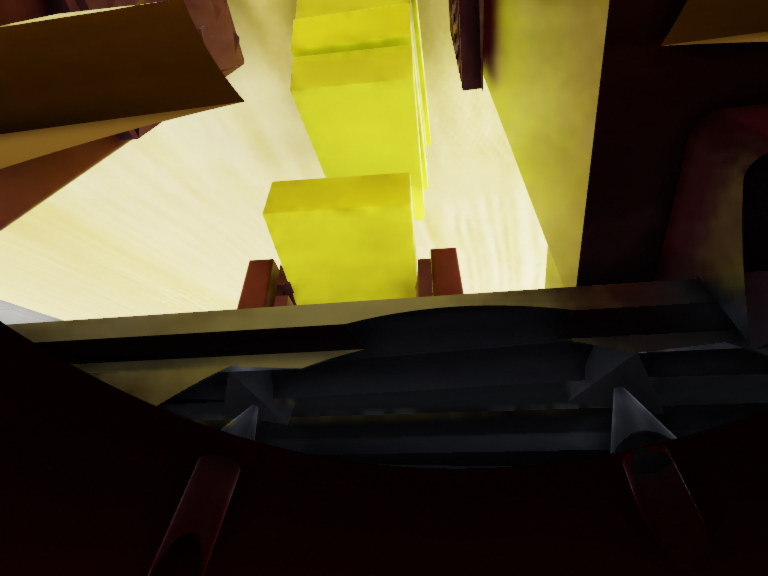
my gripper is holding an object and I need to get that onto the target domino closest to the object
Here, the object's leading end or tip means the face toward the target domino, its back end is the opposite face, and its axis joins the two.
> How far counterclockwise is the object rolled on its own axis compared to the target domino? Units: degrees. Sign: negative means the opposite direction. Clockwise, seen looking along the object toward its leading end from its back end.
-1

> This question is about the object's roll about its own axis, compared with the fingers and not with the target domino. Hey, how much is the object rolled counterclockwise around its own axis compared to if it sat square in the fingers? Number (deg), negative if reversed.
-1

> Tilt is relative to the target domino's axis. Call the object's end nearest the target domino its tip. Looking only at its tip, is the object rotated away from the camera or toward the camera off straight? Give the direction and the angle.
Away from the camera, 20°

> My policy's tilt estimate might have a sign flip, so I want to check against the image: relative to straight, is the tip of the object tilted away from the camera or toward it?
The tip is tilted away from the camera.

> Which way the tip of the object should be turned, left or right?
It should be turned to the left.

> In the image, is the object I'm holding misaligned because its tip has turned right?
Yes

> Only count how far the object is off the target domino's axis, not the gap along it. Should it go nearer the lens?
No

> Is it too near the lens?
Yes

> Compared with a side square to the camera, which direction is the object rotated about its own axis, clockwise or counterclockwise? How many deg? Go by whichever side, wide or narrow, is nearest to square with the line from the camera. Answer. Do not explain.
11° counterclockwise
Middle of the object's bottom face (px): (361, 281)
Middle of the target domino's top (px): (371, 168)
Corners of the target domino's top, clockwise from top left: (287, 90), (414, 77), (426, 220), (343, 226)
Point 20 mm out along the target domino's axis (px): (370, 257)
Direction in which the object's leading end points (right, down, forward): [0.03, -0.75, 0.66]
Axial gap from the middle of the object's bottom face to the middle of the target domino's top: 0.0260 m
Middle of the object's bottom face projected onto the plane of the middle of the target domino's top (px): (362, 160)
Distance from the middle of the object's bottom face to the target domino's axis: 0.0032 m
